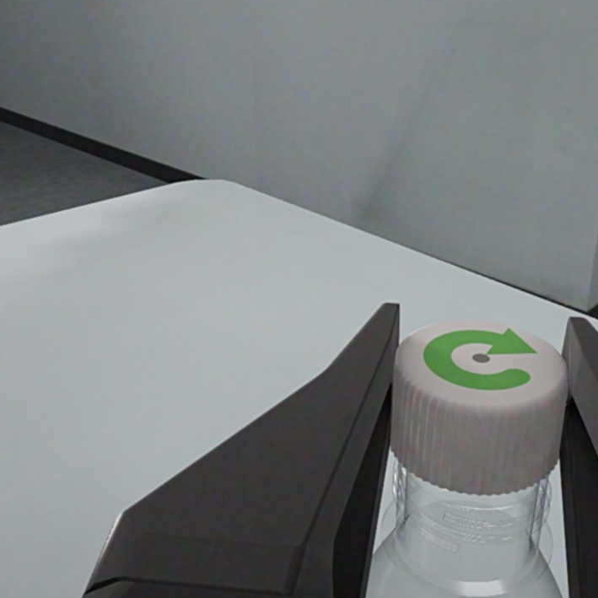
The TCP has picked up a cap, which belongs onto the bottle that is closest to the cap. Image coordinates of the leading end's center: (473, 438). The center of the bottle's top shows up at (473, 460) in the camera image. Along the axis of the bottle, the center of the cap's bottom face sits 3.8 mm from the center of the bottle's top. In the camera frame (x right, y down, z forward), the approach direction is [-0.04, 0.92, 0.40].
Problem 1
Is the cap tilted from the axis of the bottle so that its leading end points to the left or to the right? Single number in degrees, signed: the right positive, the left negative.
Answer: 0
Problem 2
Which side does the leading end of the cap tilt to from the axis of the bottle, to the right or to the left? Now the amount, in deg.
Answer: 0°
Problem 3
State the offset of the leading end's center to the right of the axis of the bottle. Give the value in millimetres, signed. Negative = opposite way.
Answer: -0.4
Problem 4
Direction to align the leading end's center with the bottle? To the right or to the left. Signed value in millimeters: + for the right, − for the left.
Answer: 0.4
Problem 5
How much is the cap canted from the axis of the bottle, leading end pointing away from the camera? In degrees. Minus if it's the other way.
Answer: 0
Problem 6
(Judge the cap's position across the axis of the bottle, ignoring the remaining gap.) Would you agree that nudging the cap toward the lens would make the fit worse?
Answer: No
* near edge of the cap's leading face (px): (467, 494)
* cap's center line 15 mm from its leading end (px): (480, 367)
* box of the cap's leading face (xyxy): [387, 390, 559, 495]
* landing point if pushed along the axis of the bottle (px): (471, 455)
